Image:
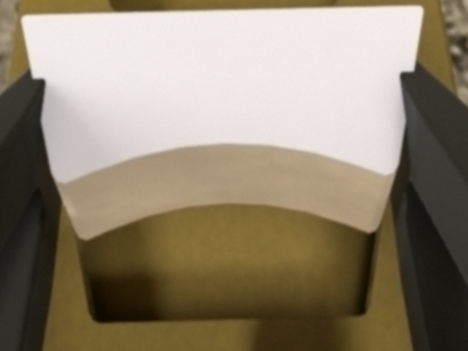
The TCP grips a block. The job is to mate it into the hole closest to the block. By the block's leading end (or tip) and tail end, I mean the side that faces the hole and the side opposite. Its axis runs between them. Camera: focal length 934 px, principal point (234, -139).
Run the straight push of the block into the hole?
Yes. It's lined up and straight, so guide it straight in.
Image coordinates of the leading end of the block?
(226, 154)
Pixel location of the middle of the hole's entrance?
(228, 229)
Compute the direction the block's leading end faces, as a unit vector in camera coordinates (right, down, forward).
[0.01, 0.65, 0.76]
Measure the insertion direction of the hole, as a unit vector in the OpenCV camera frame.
[0.01, 0.62, 0.78]
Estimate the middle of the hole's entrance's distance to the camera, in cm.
15.2 cm
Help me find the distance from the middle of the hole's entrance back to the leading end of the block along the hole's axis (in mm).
28 mm
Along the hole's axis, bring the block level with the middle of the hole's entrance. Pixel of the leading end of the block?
(230, 223)
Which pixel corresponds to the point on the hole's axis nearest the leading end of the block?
(223, 160)
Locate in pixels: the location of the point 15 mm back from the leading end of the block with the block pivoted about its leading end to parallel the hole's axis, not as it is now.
(223, 105)
